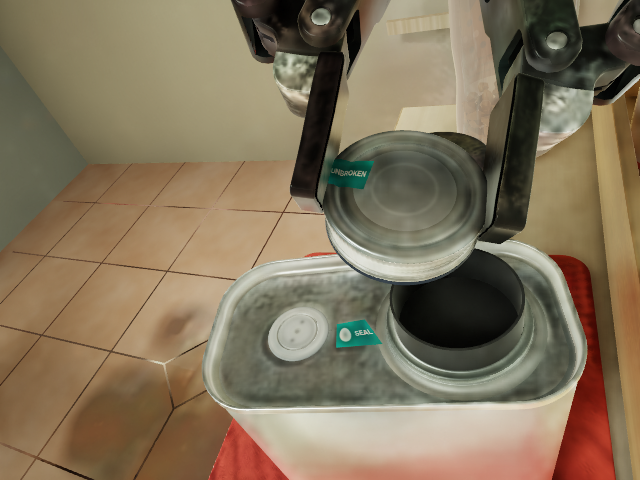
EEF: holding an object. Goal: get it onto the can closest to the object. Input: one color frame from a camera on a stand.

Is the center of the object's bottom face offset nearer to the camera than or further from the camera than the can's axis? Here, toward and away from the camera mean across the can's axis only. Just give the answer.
Further

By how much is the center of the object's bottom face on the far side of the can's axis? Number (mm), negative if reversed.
+11.0

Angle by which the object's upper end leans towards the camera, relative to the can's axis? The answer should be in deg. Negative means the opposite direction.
+13

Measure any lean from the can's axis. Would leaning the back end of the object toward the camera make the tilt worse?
Yes

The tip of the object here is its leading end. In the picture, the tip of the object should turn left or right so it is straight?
right

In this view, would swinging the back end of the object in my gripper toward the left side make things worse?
No
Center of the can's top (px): (454,293)
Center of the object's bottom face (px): (400,217)
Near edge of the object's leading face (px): (405,285)
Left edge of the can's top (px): (388,300)
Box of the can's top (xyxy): [389, 246, 525, 350]
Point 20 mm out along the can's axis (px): (449,247)
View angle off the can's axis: 37°
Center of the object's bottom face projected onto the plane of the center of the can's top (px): (410,270)
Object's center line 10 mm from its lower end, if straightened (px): (395,189)
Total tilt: 16°
